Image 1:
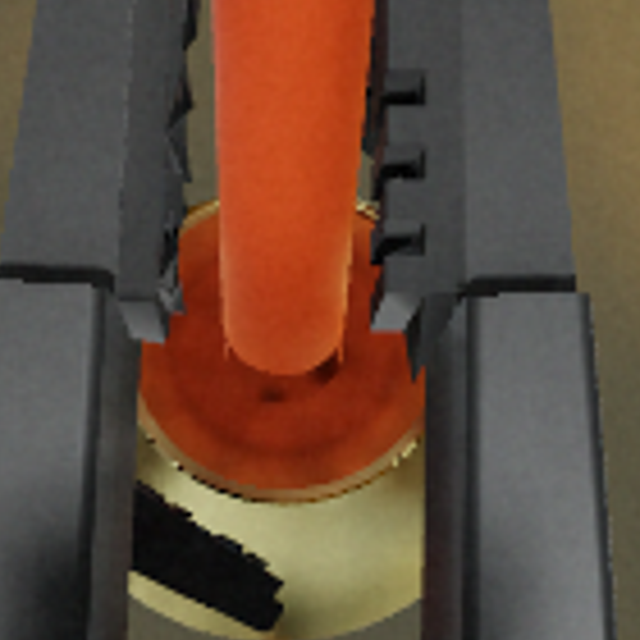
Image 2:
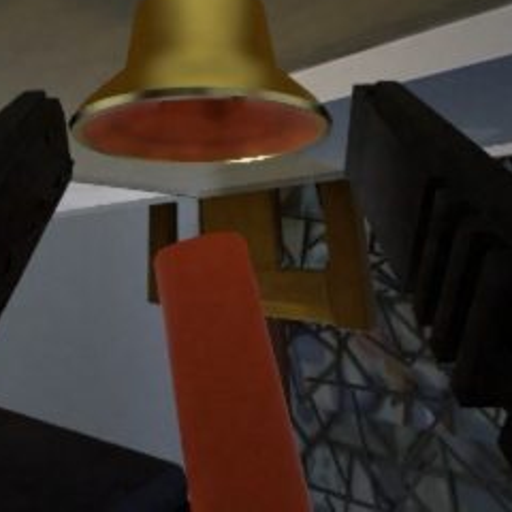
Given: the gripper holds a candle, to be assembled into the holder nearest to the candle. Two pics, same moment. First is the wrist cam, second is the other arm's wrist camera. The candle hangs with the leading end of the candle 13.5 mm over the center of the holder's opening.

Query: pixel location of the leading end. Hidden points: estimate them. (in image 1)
(283, 324)

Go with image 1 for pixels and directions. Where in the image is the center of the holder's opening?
(284, 341)

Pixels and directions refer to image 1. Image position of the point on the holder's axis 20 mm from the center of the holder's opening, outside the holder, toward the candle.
(287, 309)

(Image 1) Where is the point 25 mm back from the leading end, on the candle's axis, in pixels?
(287, 210)

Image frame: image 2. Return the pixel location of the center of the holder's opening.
(202, 139)

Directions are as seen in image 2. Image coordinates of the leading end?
(198, 244)

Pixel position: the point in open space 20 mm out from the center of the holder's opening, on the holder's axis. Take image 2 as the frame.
(203, 301)

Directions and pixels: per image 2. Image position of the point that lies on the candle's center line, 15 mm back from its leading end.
(227, 385)

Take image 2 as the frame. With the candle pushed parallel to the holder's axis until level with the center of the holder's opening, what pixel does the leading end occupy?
(198, 139)

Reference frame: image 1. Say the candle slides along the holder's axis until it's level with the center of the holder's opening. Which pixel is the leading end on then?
(281, 345)

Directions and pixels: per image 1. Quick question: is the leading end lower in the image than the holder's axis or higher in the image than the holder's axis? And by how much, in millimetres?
0.4 mm lower

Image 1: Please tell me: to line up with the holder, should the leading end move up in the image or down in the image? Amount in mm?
0.4 mm up

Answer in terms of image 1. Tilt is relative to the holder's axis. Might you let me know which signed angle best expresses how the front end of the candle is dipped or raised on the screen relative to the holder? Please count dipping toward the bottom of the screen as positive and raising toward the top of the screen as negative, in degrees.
+14°

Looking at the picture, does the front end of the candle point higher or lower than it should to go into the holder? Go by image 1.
lower

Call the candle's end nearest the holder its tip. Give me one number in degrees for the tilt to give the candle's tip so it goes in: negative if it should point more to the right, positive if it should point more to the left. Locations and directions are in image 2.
-11°

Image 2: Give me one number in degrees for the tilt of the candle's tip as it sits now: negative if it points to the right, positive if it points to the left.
+11°

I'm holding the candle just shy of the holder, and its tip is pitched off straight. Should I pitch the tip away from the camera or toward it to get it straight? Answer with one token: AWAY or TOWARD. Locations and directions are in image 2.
TOWARD

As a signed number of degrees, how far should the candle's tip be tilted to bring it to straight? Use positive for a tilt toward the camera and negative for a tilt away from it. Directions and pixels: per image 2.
+8°
